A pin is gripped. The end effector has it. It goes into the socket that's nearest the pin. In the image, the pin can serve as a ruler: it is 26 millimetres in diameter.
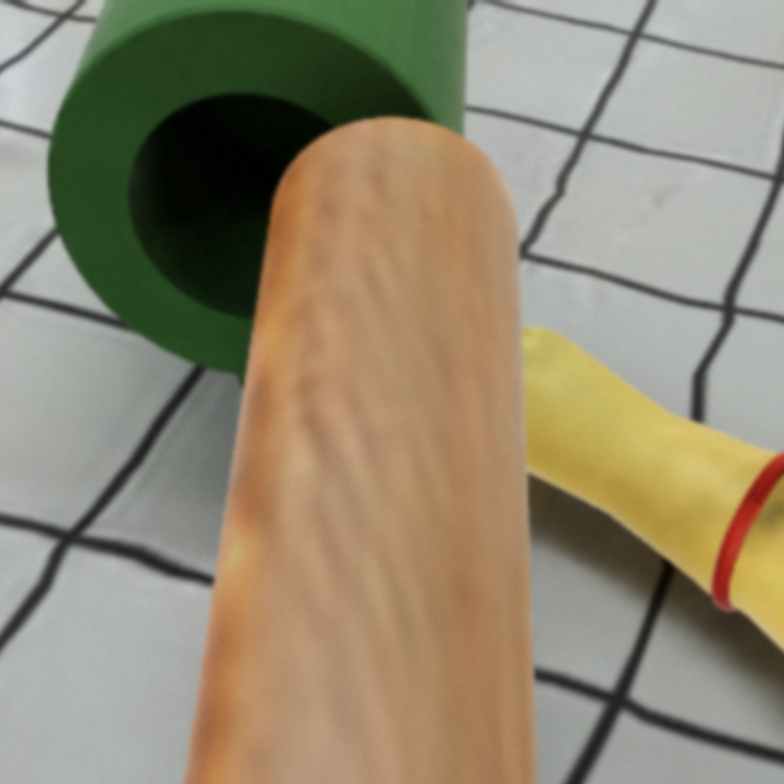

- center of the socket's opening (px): (255, 214)
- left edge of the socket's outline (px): (128, 190)
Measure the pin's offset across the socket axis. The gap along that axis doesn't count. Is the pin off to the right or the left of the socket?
It's off to the right.
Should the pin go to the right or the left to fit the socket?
It should go to the left.
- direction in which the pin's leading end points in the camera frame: [0.03, -0.77, 0.64]
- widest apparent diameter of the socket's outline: 257 px
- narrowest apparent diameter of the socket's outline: 220 px
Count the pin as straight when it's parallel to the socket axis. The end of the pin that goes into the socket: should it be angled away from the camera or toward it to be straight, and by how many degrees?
Away from the camera, 1.5°
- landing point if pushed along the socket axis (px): (401, 158)
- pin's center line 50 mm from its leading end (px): (374, 572)
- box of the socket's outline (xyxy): [128, 93, 380, 320]
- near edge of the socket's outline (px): (268, 95)
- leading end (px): (394, 226)
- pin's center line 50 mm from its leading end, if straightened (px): (364, 559)
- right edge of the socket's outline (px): (379, 237)
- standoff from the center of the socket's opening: 14 mm
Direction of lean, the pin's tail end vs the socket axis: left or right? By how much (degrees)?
right, 1.2°
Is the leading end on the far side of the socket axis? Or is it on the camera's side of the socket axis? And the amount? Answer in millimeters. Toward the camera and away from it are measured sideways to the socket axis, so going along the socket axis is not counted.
camera's side, 10 mm
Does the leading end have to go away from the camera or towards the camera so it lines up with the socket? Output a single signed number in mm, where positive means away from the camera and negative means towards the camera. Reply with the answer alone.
+10
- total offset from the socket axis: 19 mm
